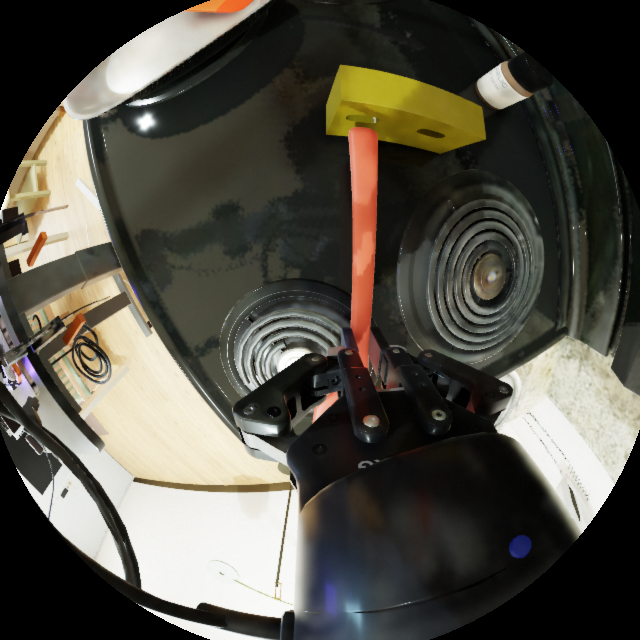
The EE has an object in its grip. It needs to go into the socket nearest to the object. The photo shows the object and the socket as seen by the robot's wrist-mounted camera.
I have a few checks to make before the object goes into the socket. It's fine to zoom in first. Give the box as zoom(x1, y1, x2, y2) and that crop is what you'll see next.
zoom(310, 90, 430, 210)
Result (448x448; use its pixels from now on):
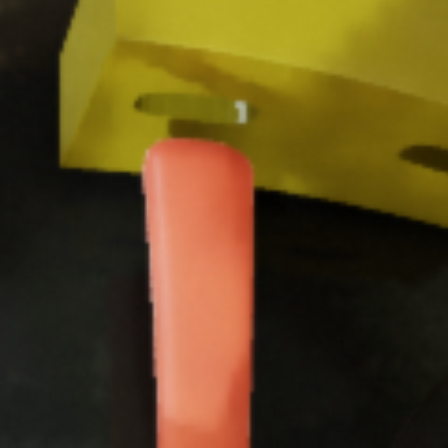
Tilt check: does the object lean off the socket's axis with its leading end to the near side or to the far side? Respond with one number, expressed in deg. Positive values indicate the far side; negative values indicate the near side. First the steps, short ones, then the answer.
If it were straight, the object would be seen about 66° from end-on
It's seen about 63° from end-on
Its rear end leans 66 - 63 = 3° to the near side, so its leading end points to the far side
Answer: 3
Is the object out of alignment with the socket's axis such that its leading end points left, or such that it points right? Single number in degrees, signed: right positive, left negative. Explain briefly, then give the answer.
Leading end at (197, 144)
50 mm back along its center line: (203, 390)
If it were straight, that would be at (200, 392)
The difference has a component of 3.3 px right
At about 5.64 px/mm, that's 3.3 / 5.64 = 0.6 mm
Its rear end leans asin(0.6 / 50) = 1° that way, so its leading end points left
Answer: -1
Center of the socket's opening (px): (197, 108)
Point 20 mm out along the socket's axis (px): (199, 198)
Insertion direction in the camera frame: [0.00, -0.92, -0.40]
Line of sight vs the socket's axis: 64°
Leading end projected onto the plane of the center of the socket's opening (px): (196, 103)
